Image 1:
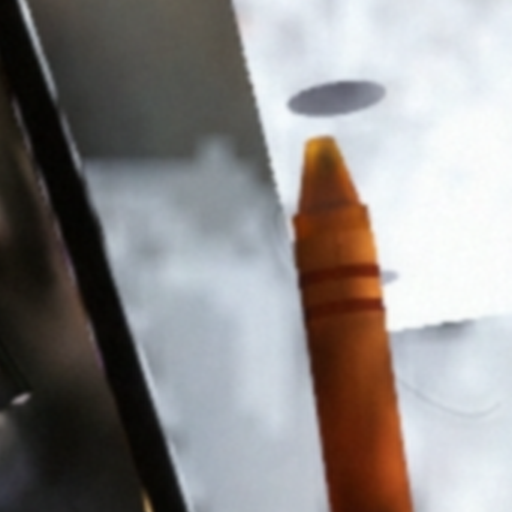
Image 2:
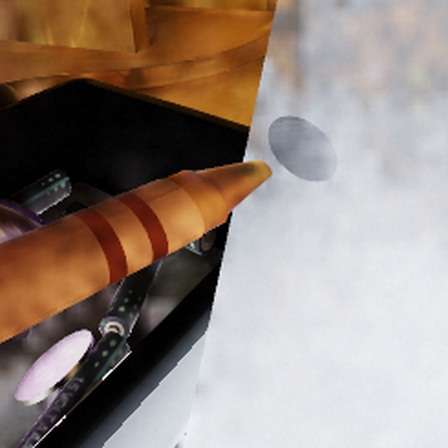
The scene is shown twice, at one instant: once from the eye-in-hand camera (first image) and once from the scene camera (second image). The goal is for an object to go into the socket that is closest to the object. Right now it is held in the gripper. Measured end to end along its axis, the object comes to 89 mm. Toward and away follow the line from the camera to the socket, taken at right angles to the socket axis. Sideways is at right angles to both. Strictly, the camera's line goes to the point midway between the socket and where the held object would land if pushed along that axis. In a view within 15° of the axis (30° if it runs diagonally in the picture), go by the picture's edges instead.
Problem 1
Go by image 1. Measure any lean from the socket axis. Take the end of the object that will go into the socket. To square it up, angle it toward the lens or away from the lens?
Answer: Away from the lens

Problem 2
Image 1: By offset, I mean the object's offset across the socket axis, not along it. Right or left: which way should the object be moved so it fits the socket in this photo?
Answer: right

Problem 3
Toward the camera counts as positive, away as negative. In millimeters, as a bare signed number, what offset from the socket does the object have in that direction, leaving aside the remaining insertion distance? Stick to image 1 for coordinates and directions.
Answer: -4

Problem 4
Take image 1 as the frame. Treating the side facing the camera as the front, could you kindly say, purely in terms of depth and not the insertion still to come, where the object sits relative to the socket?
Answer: Behind it
